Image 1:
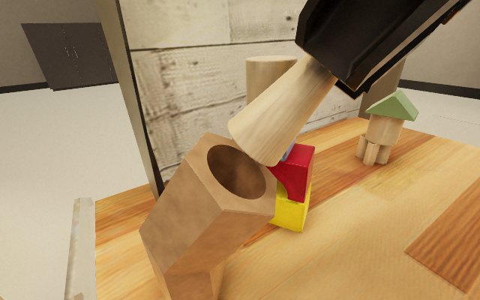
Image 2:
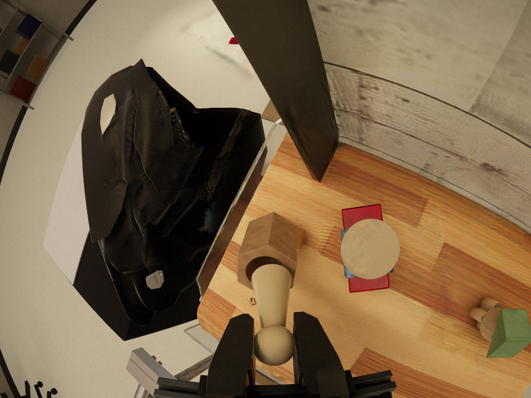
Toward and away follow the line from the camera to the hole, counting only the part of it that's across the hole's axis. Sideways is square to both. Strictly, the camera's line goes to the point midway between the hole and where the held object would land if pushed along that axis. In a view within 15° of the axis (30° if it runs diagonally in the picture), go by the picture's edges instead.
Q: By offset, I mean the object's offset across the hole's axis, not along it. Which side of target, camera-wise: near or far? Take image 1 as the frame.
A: Far.
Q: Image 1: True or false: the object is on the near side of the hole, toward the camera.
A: False
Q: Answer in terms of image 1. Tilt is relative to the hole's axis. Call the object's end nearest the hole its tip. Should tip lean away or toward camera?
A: away
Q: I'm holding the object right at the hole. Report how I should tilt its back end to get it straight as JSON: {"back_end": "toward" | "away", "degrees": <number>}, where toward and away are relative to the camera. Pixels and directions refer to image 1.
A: {"back_end": "toward", "degrees": 5.4}
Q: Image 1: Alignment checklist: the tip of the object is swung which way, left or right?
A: left
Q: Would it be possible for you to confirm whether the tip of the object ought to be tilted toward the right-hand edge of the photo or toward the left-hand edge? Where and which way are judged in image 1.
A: It ought to be tilted toward the right-hand edge.
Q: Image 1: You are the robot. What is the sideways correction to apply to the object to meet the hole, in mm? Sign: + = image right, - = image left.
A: +2 mm
